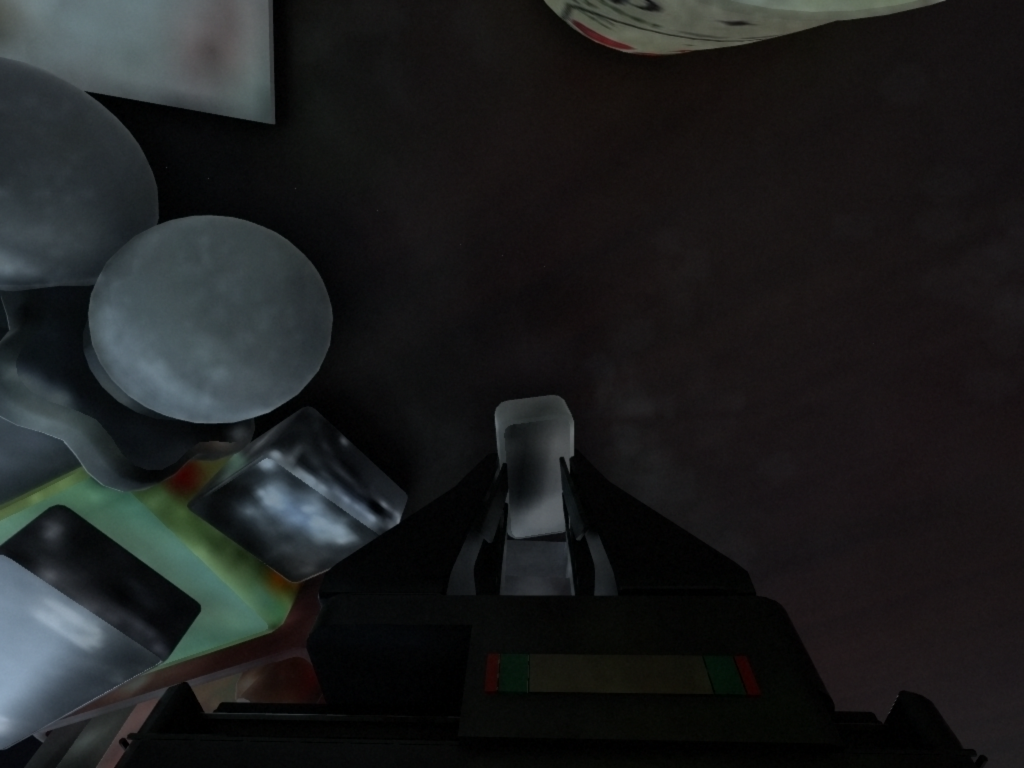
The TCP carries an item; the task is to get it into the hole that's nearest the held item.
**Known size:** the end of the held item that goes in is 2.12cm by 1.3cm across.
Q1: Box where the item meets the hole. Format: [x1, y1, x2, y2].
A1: [430, 390, 670, 630]
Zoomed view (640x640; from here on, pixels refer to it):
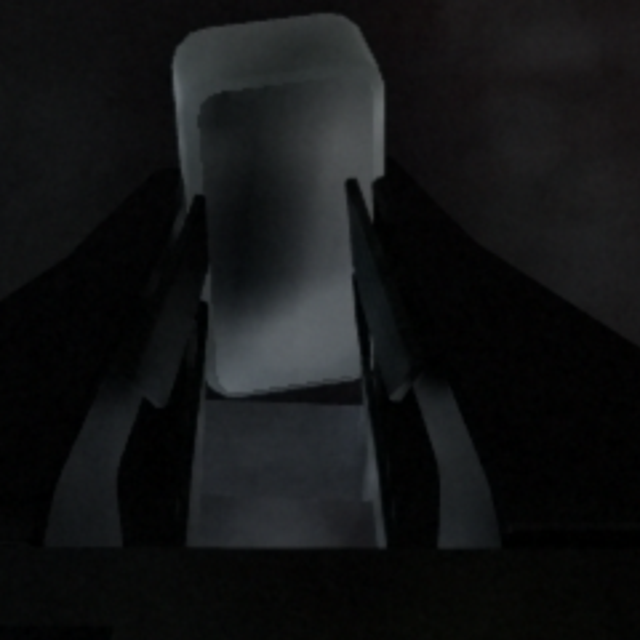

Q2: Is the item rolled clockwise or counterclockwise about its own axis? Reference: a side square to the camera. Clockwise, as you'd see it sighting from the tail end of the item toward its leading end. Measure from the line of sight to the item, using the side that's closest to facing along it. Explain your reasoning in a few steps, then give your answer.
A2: Across its leading end, its midline runs from (208, 367) to (364, 345)
Square to the camera, that would run from (207, 359) to (366, 353)
So it's rolled about 8° counterclockwise
Answer: counterclockwise

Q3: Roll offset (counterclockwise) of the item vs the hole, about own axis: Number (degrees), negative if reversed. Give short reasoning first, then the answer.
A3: Across its leading end, its midline runs from (208, 367) to (364, 345)
Matched to the hole, that would run from (207, 357) to (366, 355)
So it's rolled about 10° counterclockwise
Answer: 10

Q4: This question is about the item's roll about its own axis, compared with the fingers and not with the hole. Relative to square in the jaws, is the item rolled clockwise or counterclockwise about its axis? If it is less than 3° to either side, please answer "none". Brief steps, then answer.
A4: Across its leading end, its midline runs from (208, 367) to (364, 345)
Square in the fingers, that would run from (207, 357) to (366, 355)
So it's rolled about 10° counterclockwise
Answer: counterclockwise

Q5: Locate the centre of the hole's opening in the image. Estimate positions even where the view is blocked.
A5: (281, 448)

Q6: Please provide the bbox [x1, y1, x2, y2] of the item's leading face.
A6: [201, 311, 377, 405]

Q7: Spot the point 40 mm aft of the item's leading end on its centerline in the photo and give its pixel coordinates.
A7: (272, 63)

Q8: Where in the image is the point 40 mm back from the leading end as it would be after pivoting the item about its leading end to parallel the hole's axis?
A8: (300, 65)

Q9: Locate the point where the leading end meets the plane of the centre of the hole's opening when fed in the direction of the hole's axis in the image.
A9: (282, 449)

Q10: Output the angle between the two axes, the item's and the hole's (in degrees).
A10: 4°

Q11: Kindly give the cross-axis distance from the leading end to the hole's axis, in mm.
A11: 0.2 mm
